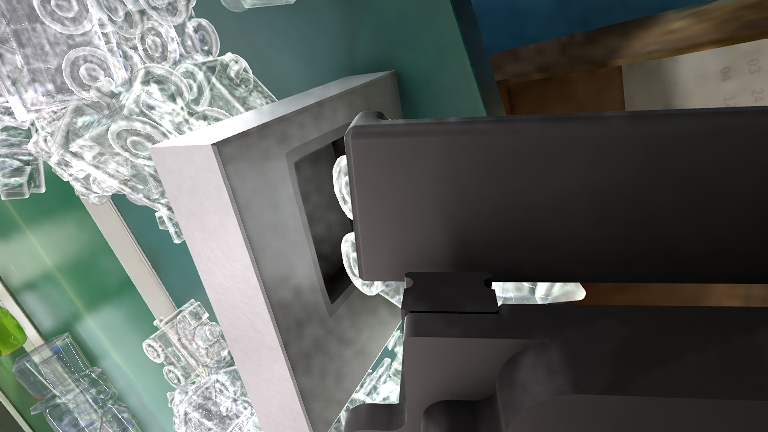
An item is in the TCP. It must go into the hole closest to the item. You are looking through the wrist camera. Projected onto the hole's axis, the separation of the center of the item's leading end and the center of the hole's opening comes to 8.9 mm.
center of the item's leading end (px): [373, 205]
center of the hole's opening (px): [342, 215]
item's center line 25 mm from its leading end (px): [423, 225]
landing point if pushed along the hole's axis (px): [352, 204]

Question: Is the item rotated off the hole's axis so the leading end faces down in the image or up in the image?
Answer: up

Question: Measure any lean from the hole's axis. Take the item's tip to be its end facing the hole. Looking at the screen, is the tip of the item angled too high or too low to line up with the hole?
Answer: Too high

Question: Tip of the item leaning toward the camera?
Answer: No

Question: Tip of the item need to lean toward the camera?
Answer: Yes

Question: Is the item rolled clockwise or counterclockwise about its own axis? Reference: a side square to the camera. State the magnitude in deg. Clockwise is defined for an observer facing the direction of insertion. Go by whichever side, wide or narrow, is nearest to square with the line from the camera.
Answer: 35° counterclockwise

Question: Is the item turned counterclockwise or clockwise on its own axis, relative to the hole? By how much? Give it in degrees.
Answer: 3° clockwise

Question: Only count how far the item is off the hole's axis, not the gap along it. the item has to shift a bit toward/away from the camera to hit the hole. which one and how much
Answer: toward, 7 mm

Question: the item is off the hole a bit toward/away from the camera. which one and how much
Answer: away, 7 mm
